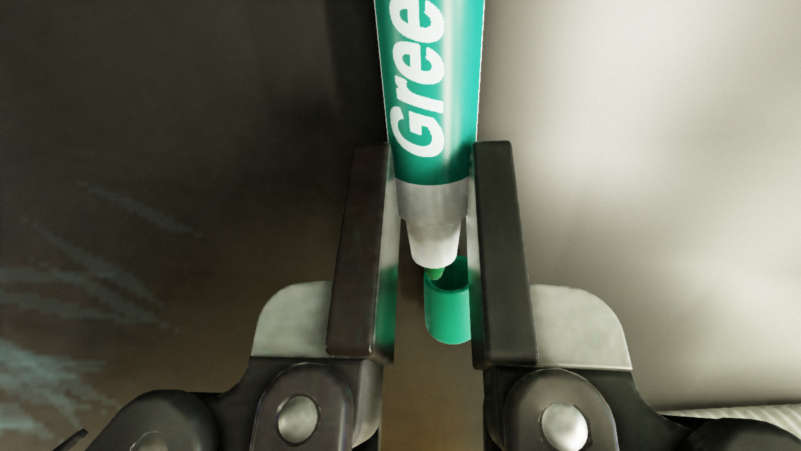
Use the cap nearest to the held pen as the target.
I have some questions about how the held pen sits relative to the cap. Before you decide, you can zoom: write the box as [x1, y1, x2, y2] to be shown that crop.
[260, 50, 590, 380]
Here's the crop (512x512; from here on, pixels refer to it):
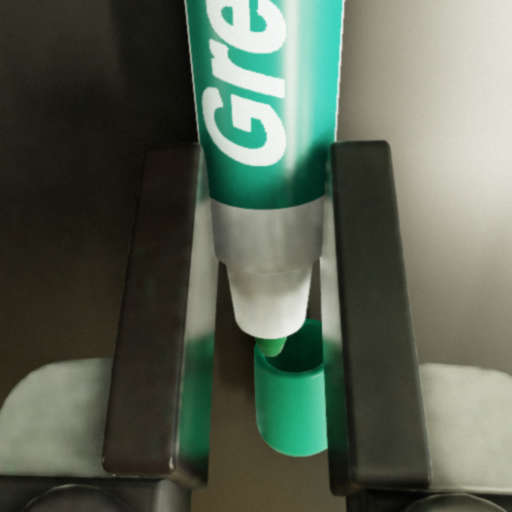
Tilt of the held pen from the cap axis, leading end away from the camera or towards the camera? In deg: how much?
Towards, 4 degrees
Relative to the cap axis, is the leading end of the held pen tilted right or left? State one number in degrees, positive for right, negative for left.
-6
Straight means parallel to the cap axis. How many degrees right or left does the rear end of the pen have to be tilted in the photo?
6° left.
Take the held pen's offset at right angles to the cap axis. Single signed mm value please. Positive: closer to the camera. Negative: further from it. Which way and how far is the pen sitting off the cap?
8.4
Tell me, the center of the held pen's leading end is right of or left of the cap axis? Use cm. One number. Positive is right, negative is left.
-0.46
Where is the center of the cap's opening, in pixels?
[296, 346]
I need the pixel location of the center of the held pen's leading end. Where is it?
[270, 351]
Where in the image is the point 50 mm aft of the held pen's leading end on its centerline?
[263, 23]
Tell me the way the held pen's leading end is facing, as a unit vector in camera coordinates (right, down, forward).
[0.07, 0.84, 0.55]
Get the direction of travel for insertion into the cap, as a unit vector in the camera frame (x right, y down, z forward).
[0.18, 0.78, 0.60]
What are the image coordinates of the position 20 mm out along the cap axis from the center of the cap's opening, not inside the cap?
[285, 261]
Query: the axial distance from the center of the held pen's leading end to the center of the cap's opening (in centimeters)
0.84 cm
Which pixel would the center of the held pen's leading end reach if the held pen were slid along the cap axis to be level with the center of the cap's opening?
[276, 383]
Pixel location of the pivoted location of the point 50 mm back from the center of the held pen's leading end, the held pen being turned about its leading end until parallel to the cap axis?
[218, 36]
